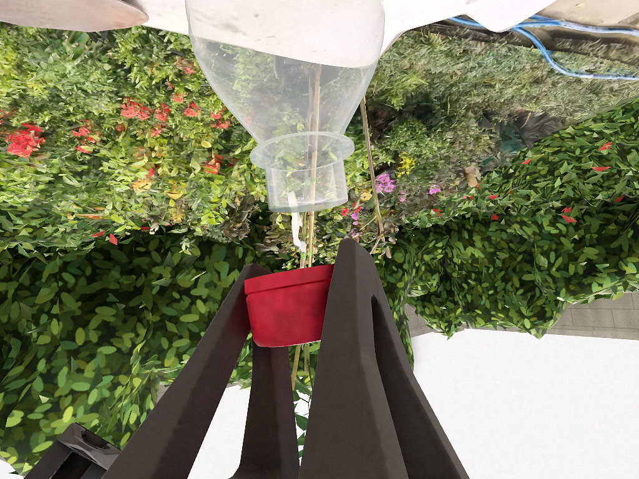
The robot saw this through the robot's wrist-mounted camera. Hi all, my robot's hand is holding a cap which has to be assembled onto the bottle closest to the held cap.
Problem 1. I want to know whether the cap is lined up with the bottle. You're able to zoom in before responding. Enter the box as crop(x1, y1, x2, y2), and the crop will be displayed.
crop(140, 140, 390, 390)
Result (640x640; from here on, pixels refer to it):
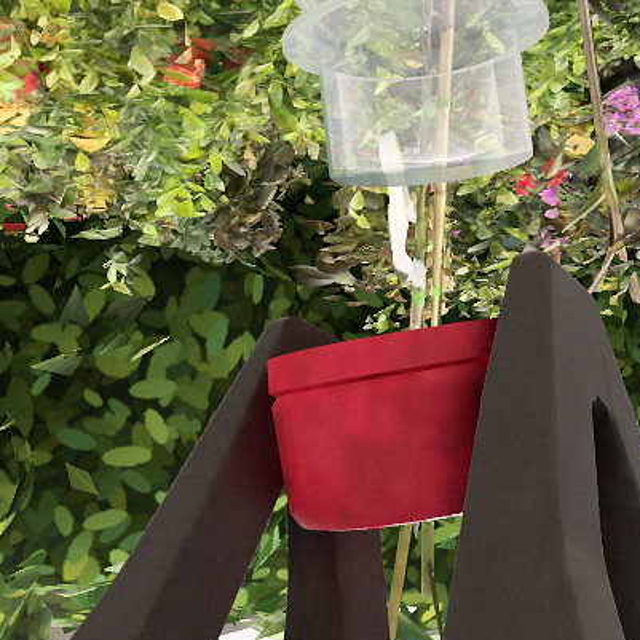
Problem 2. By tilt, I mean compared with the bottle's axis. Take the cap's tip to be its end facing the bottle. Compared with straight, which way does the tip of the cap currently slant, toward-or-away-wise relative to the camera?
Away from the camera
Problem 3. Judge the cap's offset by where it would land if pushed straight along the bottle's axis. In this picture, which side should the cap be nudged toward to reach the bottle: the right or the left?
It should be nudged toward the right.
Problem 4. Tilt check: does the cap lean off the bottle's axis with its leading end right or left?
left
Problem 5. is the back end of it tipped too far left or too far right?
right
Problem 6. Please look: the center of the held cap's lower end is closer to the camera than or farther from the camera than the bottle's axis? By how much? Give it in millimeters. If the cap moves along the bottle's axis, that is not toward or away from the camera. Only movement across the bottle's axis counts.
closer, 8.4 mm
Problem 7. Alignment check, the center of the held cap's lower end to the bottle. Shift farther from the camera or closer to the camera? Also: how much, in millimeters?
farther, 8.4 mm
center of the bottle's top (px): (431, 166)
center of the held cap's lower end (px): (410, 338)
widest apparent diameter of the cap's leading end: 289 px
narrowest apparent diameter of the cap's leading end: 15 px
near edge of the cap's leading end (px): (405, 330)
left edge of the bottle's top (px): (329, 177)
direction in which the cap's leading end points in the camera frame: [-0.17, -0.98, 0.13]
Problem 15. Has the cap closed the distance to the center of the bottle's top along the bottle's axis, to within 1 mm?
no
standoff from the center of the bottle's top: 20.7 mm
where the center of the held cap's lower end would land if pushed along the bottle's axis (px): (390, 157)
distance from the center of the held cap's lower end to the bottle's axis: 9.7 mm
